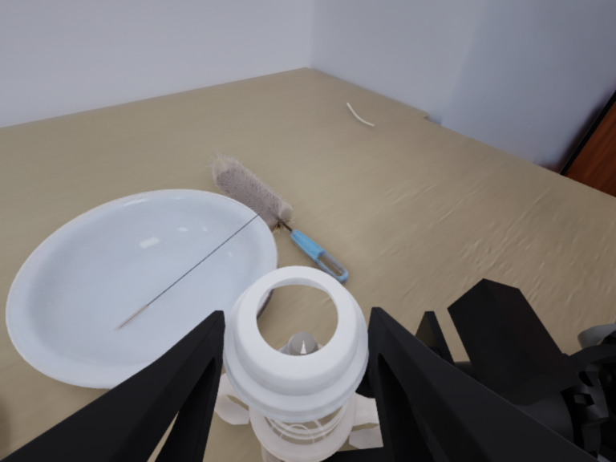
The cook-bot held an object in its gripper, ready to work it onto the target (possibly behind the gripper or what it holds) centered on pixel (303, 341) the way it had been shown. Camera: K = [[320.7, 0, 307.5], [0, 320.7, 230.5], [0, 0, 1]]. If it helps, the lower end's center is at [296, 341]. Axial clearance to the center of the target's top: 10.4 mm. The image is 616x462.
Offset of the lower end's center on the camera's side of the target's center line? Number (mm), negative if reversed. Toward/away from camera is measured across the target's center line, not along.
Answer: 5.9
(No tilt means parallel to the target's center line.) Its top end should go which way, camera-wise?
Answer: Away from the camera.
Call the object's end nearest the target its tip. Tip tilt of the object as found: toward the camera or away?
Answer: As found, the tip is tilted 9° away from the camera.
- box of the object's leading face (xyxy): [223, 278, 367, 423]
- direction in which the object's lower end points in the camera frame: [-0.05, 0.62, 0.78]
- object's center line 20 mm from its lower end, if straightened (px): [298, 309]
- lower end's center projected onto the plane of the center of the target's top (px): [295, 354]
